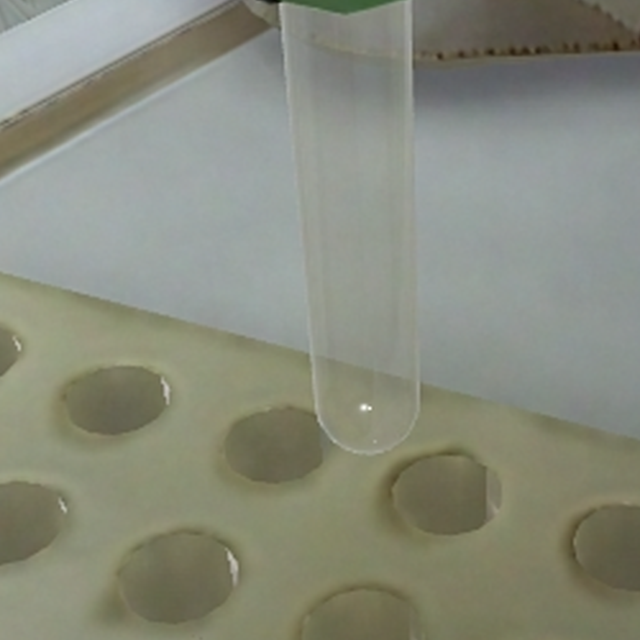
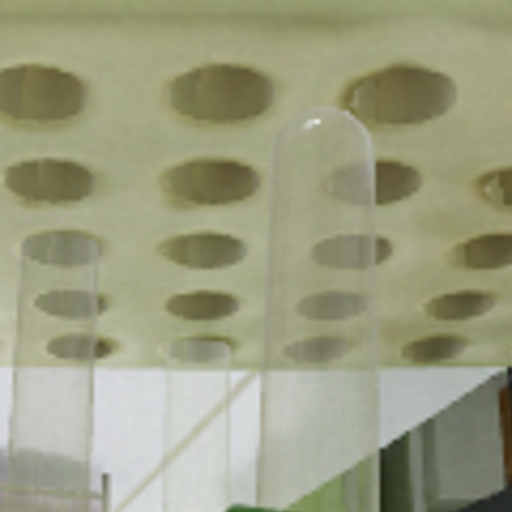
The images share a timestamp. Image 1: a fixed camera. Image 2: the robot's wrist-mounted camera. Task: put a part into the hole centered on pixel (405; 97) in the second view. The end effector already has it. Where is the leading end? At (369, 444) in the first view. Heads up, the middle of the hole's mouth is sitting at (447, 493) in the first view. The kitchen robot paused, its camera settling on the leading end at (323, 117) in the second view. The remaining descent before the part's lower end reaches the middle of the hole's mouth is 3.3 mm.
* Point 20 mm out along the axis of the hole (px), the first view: (449, 353)
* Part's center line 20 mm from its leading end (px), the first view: (360, 282)
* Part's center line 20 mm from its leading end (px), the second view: (321, 272)
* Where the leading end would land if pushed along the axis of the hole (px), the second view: (322, 91)
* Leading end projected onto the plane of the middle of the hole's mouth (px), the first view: (370, 465)
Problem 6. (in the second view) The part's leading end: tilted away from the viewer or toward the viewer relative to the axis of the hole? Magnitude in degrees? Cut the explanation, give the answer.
8° away
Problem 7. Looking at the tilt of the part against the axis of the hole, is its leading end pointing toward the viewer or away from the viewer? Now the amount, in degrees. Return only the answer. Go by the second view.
8° away
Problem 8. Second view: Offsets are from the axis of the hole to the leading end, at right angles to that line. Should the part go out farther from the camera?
Yes
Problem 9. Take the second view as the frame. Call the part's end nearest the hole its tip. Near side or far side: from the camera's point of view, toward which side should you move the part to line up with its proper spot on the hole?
Far side
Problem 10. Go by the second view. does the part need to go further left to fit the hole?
no
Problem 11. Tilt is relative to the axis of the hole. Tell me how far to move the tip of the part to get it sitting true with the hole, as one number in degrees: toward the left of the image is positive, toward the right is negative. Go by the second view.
2°
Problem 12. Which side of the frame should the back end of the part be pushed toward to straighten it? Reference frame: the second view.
Right
